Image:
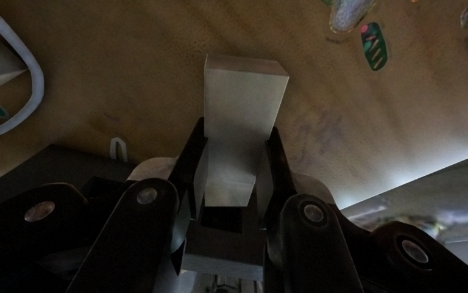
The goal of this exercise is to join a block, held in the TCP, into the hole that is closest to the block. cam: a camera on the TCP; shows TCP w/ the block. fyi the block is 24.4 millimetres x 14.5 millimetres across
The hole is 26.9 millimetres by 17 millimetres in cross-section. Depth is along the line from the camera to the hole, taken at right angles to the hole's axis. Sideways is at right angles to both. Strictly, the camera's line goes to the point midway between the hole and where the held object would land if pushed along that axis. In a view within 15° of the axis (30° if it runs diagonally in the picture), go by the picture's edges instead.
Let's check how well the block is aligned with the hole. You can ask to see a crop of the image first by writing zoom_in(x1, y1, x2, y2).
zoom_in(110, 43, 360, 293)
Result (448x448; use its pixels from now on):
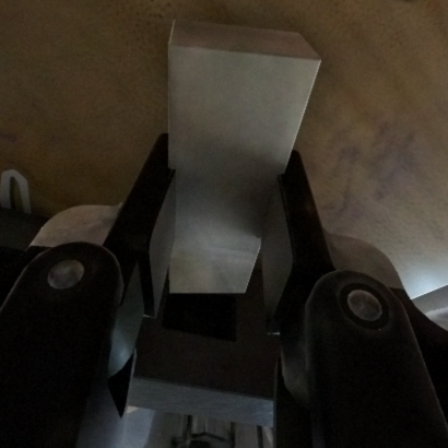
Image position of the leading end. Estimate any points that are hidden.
[207, 273]
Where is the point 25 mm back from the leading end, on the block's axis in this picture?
[214, 225]
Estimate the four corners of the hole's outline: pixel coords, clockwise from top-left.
[169, 283], [236, 298], [236, 342], [160, 327]
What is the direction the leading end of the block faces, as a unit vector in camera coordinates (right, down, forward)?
[-0.11, 0.74, 0.66]
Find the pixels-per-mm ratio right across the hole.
2.8
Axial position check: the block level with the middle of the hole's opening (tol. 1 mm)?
no
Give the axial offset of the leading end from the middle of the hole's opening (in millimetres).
17.7
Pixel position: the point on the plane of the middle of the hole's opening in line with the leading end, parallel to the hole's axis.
[193, 300]
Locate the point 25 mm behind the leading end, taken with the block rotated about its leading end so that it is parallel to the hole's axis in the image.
[232, 224]
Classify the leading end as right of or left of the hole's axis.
left
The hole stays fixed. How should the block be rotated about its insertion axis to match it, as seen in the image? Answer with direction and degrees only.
clockwise 7 degrees
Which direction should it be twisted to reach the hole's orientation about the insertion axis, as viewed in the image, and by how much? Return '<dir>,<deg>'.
clockwise,7
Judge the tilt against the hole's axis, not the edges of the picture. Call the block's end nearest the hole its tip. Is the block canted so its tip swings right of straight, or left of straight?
Right
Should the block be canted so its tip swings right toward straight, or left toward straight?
Left
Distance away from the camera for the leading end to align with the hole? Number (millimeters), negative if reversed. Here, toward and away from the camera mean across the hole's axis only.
-2.1
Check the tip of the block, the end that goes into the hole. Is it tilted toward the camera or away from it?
Away from it
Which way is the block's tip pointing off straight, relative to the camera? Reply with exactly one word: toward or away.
away
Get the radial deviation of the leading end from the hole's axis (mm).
4.9
